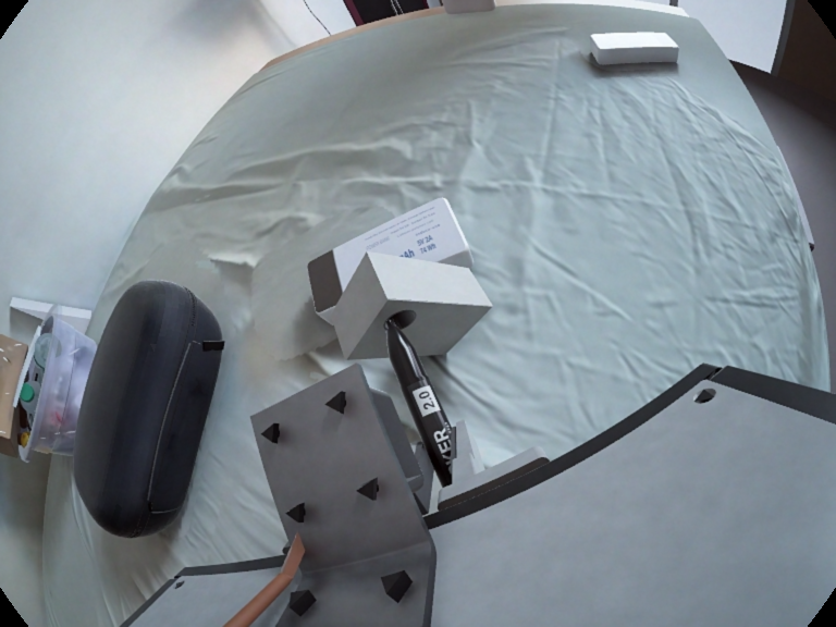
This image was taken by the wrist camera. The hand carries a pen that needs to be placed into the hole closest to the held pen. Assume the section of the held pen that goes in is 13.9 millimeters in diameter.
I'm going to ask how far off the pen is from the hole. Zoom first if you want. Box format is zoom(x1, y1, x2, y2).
zoom(280, 260, 450, 430)
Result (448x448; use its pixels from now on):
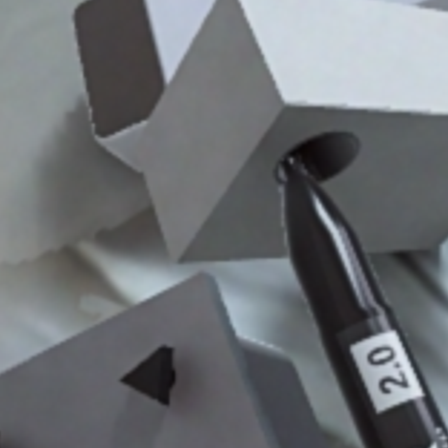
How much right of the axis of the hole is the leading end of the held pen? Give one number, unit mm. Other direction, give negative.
-5.7
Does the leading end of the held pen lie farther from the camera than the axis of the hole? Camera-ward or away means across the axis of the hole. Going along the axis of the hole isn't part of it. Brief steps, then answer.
Leading end at (285, 155), hole at (317, 160)
Gap along the axis ≈ 3.0 mm
Pushed straight in, it lands at (280, 144)
Its miss has a component of 30.2 px closer to the camera
Scale that way ≈ 2.51 px/mm
Offset = 30.2 / 2.51 = 12.0 mm
Final answer: no
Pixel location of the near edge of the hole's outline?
(309, 140)
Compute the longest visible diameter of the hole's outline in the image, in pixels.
83
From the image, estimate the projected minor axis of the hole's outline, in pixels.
42
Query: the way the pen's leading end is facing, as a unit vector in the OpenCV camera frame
[-0.38, -0.81, 0.45]
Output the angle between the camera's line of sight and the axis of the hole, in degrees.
60
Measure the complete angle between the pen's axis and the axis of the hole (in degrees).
4
